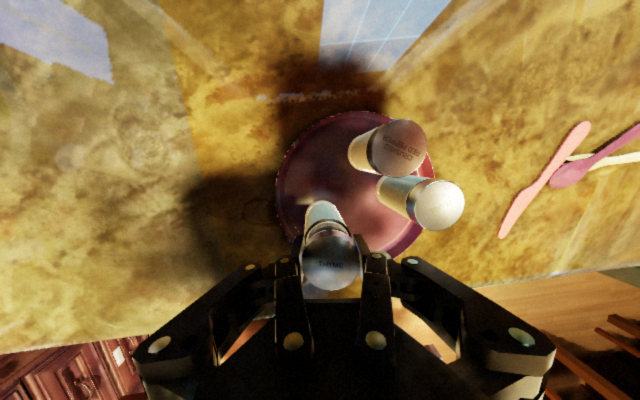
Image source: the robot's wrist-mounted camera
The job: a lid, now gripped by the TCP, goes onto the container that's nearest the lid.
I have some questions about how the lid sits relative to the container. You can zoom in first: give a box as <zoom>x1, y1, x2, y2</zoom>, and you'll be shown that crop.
<zoom>280, 190, 380, 290</zoom>
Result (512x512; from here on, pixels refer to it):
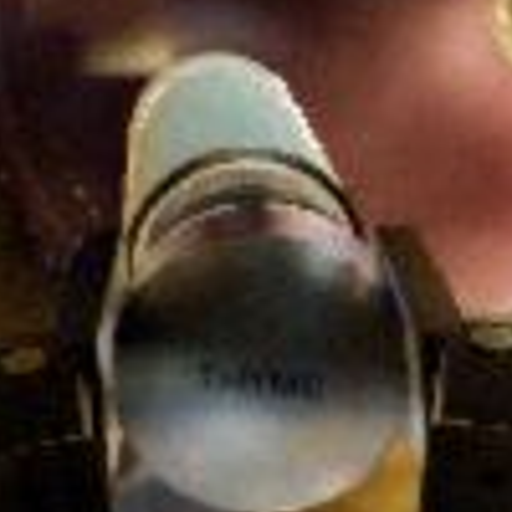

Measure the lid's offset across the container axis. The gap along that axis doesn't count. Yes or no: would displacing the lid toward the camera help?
Yes

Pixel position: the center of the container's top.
[251, 292]

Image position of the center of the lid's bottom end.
[257, 336]

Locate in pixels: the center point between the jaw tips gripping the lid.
[254, 283]

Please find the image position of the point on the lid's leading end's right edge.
[398, 309]

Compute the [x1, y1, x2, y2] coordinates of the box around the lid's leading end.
[116, 201, 400, 464]

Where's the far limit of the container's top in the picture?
[274, 392]

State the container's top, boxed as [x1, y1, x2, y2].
[138, 185, 364, 394]

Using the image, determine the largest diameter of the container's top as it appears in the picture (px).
228 px

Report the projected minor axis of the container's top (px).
207 px

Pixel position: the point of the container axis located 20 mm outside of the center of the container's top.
[265, 355]

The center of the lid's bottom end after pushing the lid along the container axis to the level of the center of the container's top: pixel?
[249, 301]
